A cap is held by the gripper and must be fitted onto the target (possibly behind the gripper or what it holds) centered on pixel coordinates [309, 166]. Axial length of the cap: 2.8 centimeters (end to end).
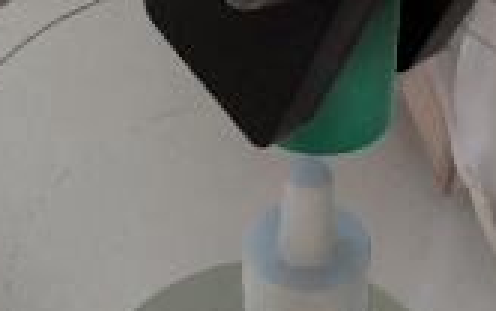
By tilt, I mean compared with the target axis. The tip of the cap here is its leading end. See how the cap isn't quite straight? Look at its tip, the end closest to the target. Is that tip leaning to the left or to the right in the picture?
Right
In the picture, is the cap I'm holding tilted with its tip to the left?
No
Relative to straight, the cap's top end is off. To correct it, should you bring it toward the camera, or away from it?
toward
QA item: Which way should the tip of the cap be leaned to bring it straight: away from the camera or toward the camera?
The tip should be leaned 13° away from the camera.
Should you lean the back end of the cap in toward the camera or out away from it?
toward
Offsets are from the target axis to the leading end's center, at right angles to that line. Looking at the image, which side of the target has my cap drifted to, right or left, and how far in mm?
Right, 1 mm
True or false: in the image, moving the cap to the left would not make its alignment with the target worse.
True
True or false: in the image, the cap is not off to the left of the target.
True
